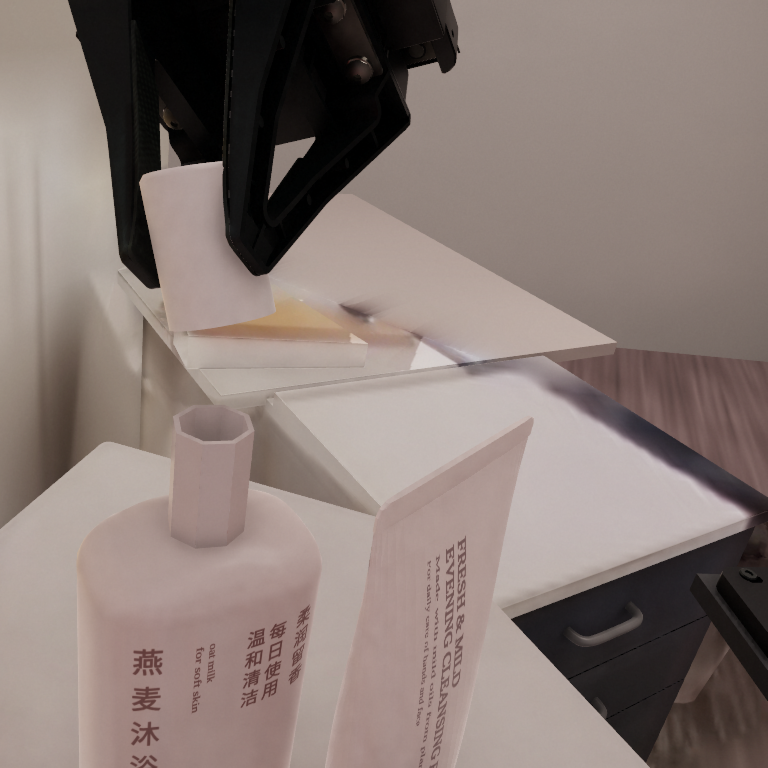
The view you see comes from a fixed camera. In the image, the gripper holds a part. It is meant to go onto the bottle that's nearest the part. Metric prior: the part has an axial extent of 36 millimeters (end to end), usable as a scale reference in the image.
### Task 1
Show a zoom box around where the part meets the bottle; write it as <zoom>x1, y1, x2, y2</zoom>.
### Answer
<zoom>0, 130, 470, 600</zoom>
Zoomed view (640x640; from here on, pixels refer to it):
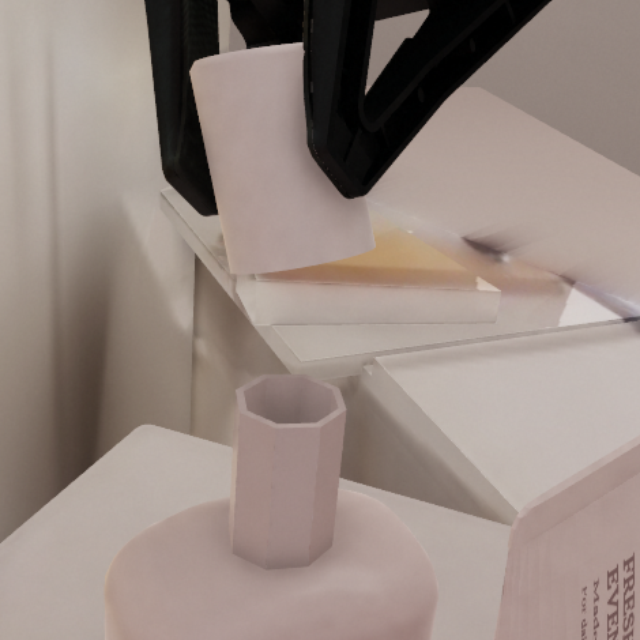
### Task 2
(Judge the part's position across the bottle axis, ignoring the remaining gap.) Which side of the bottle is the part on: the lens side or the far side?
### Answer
the far side
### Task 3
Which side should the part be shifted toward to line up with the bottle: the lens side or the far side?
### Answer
the lens side
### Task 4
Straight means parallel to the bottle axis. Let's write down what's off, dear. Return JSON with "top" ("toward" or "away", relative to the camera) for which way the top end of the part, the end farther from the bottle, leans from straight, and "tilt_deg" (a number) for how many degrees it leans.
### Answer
{"top": "away", "tilt_deg": 17}
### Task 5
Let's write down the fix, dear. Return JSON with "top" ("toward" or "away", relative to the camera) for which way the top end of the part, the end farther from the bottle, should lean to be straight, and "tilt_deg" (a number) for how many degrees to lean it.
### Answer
{"top": "toward", "tilt_deg": 17}
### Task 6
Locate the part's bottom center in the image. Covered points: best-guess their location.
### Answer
(303, 258)
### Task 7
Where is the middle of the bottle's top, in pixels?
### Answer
(291, 399)
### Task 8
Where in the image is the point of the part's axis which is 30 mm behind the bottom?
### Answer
(269, 88)
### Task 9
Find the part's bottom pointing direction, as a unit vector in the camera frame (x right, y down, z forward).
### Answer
[0.15, 0.96, 0.22]
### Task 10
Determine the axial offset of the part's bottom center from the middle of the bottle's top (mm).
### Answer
26.5 mm
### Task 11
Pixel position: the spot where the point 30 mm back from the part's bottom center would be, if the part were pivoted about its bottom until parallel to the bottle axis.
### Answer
(316, 93)
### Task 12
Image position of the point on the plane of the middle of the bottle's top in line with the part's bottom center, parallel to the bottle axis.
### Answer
(293, 386)
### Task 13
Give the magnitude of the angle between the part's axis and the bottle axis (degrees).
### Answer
23°
